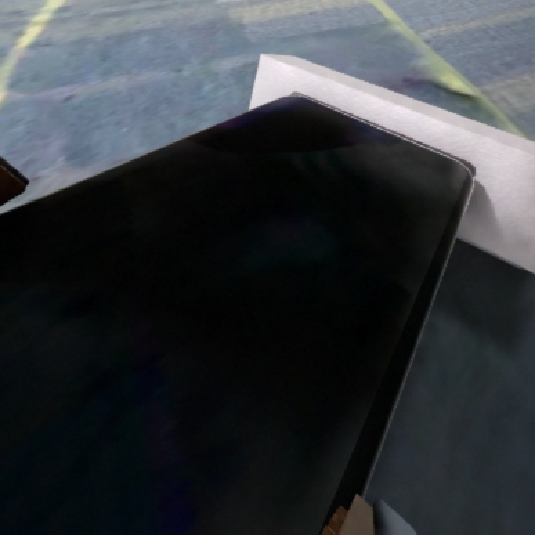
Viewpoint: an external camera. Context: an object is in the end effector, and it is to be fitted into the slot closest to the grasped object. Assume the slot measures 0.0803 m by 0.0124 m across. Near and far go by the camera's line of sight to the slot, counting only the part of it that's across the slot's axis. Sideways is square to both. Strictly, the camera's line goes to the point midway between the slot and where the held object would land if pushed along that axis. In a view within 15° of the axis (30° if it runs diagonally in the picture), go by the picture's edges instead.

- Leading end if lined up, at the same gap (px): (367, 138)
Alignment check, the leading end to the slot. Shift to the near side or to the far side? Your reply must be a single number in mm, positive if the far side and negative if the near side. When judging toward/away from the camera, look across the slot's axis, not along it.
+3.2
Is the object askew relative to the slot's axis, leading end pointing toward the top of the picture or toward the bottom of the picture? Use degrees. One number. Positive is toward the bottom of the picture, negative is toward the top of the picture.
-10
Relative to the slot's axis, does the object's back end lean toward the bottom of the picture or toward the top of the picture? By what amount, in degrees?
Down, 10°
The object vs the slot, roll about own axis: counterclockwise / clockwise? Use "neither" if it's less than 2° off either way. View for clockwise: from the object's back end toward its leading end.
neither
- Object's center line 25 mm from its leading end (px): (335, 166)
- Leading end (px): (373, 134)
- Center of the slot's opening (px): (369, 137)
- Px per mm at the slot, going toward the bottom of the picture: 2.6
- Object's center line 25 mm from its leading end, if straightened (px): (339, 149)
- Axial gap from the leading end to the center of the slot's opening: 1.8 mm
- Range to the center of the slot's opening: 11.9 cm
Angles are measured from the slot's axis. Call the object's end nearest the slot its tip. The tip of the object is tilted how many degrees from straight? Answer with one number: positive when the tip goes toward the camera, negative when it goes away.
+11°
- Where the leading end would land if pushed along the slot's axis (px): (375, 133)
